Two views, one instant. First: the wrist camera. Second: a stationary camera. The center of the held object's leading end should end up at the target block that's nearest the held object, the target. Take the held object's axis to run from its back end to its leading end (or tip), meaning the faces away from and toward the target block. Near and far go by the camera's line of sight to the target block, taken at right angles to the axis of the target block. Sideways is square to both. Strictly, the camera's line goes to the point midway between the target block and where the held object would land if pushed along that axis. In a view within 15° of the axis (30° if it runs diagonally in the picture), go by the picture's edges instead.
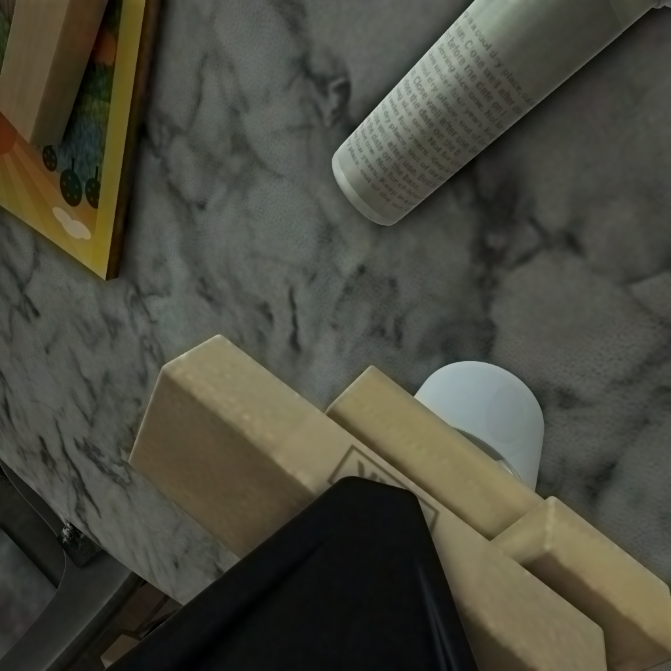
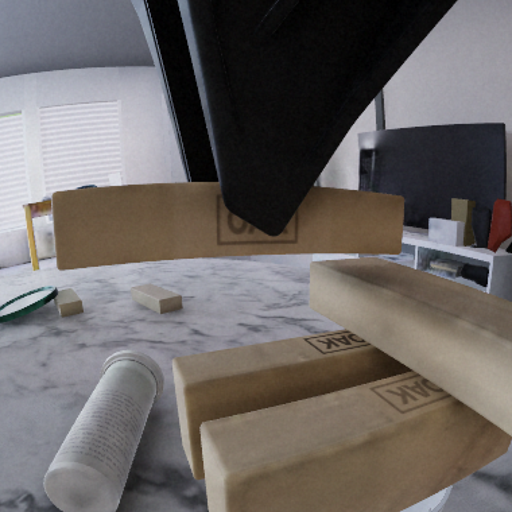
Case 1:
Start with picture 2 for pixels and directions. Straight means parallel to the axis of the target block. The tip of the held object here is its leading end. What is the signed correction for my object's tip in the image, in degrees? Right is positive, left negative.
2°

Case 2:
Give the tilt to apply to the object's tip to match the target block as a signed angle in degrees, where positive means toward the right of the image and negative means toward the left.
+2°

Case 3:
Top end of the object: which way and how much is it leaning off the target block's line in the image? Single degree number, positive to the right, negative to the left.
2°

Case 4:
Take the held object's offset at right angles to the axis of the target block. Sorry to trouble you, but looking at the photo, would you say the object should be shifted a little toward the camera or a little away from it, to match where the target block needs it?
toward

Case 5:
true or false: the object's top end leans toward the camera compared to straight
false

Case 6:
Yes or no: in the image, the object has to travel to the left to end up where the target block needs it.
No

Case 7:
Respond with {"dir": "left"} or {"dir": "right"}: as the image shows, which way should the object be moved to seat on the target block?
{"dir": "right"}
